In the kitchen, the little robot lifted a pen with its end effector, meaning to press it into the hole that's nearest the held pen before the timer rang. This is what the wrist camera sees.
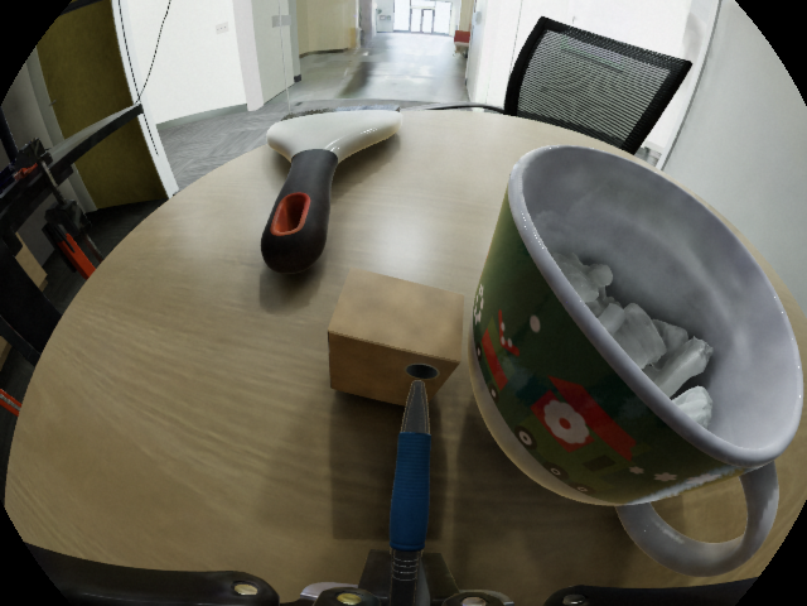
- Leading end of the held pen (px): [418, 381]
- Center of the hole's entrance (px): [421, 371]
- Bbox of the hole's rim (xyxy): [406, 364, 437, 378]
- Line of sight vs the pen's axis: 77 degrees
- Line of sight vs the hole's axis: 64 degrees
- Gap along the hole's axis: 1.7 mm
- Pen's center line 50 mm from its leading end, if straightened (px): [392, 540]
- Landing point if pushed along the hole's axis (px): [419, 376]
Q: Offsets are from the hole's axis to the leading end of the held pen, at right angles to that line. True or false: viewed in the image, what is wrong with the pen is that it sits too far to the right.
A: False
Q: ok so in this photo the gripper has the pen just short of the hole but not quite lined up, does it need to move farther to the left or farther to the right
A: farther to the right
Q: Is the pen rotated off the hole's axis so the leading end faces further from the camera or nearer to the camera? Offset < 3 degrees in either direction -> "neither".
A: Nearer
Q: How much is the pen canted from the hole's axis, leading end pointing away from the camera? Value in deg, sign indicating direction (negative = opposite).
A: -11
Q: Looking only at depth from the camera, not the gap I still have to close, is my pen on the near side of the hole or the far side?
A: It's on the far side.
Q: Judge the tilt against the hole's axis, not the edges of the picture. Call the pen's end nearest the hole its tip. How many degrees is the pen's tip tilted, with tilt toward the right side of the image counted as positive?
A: -4°
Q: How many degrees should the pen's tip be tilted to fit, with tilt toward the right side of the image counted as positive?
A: 4°
